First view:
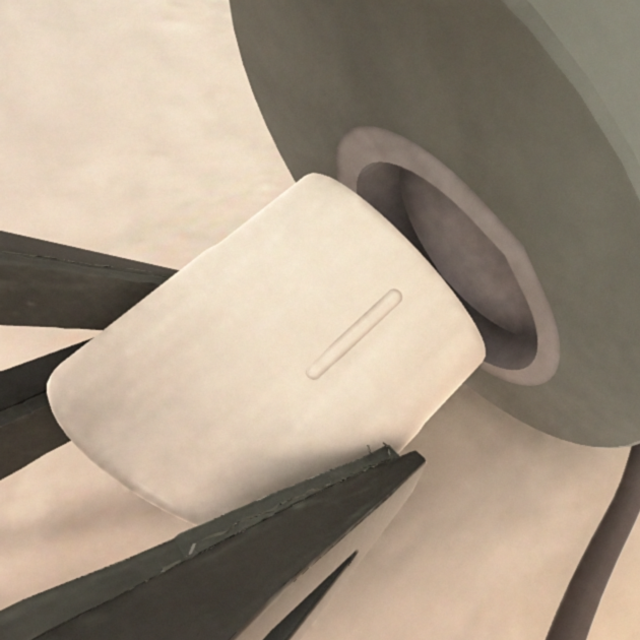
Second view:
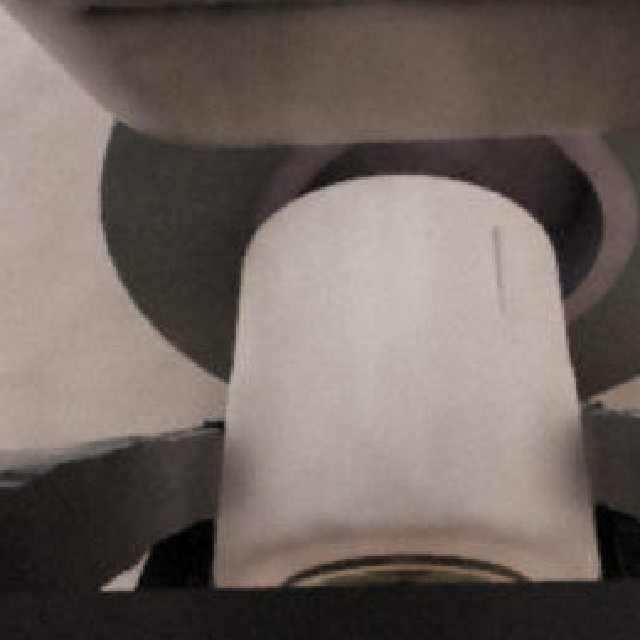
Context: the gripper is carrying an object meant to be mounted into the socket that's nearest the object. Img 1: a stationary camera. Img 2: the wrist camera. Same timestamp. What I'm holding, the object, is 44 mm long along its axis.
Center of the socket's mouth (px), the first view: (445,285)
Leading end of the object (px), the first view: (405,279)
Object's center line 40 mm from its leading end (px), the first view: (229,443)
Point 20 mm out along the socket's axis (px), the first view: (363,357)
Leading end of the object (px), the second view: (398,272)
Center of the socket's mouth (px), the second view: (442,247)
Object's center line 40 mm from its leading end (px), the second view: (405,567)
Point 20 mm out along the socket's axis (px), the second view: (453,364)
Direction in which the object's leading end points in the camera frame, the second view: [0.00, -0.83, 0.55]
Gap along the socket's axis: 4.2 mm
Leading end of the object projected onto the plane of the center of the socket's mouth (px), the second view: (397,249)
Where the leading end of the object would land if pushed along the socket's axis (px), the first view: (421,266)

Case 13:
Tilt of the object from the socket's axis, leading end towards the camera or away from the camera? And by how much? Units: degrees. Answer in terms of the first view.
Towards, 7.0°

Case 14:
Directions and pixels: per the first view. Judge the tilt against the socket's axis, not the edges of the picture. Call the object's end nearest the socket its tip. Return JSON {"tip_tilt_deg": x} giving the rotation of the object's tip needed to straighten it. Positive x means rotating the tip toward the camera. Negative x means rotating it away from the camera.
{"tip_tilt_deg": -7.0}

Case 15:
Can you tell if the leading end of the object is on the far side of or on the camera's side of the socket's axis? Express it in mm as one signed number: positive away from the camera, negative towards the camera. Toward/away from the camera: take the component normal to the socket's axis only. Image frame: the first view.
+3.3

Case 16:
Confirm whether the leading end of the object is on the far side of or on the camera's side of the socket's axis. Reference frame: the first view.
Far side

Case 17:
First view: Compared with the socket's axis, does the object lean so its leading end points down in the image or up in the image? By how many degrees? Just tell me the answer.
Up, 2.9°

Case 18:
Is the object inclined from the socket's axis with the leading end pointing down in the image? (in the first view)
No

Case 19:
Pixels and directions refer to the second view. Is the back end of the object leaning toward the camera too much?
No
